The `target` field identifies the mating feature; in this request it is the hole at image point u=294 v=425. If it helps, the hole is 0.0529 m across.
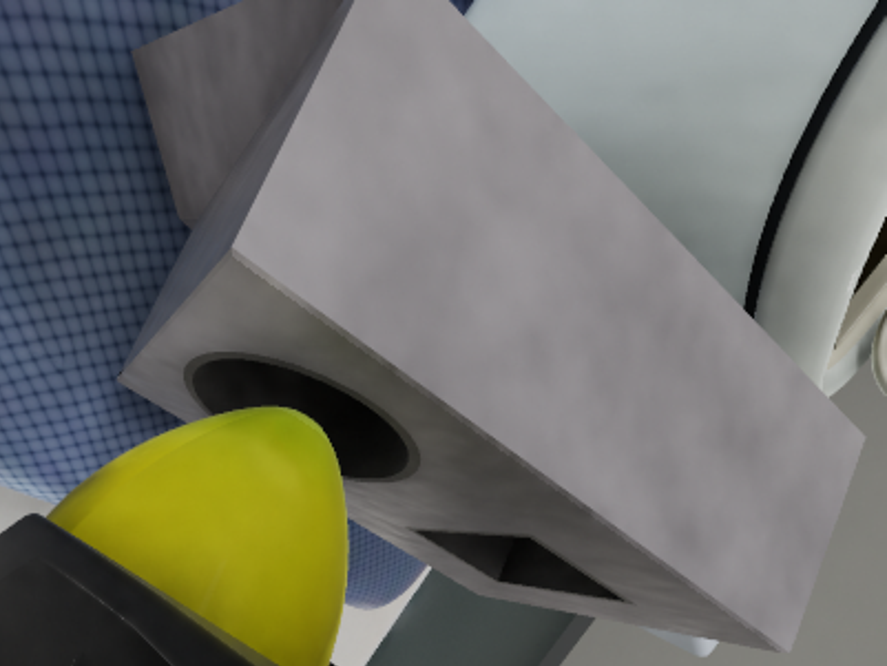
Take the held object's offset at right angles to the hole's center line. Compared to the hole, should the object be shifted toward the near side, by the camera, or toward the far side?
Toward the far side, 33.1 mm.
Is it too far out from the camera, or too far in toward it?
Too far in toward the camera, 33.1 mm.
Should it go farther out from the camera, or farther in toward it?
Farther out from the camera, 33.1 mm.
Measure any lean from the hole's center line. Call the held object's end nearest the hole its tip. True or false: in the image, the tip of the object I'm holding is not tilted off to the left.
True
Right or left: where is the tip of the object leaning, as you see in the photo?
right
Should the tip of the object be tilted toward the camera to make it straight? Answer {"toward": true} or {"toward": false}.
{"toward": false}
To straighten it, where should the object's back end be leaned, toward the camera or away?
It should be leaned toward the camera.
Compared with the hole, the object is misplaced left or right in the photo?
Right
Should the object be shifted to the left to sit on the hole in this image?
Yes
